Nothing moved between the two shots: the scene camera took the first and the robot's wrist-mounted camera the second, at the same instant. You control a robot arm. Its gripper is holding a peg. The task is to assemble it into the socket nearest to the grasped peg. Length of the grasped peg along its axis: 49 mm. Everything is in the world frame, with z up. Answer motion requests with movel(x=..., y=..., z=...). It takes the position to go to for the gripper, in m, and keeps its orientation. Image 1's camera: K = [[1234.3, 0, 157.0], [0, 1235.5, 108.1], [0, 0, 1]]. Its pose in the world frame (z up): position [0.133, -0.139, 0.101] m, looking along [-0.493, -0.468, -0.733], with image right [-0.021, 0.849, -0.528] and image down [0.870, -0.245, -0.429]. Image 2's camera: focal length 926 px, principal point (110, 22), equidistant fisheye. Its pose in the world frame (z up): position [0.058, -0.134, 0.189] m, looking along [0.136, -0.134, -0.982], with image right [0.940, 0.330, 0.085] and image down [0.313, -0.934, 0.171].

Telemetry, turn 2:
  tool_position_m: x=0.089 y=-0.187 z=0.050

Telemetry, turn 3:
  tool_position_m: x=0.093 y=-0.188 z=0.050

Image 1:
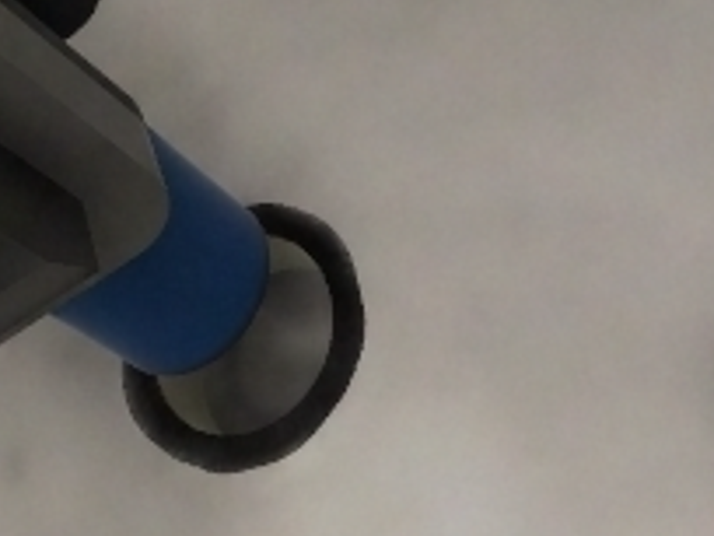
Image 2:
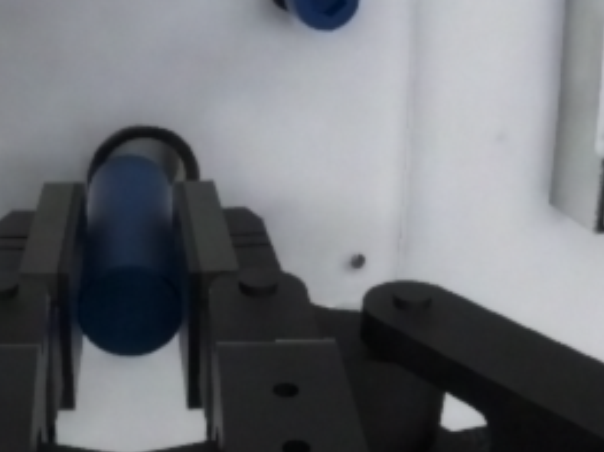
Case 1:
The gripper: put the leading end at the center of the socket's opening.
movel(x=0.096, y=-0.186, z=0.046)
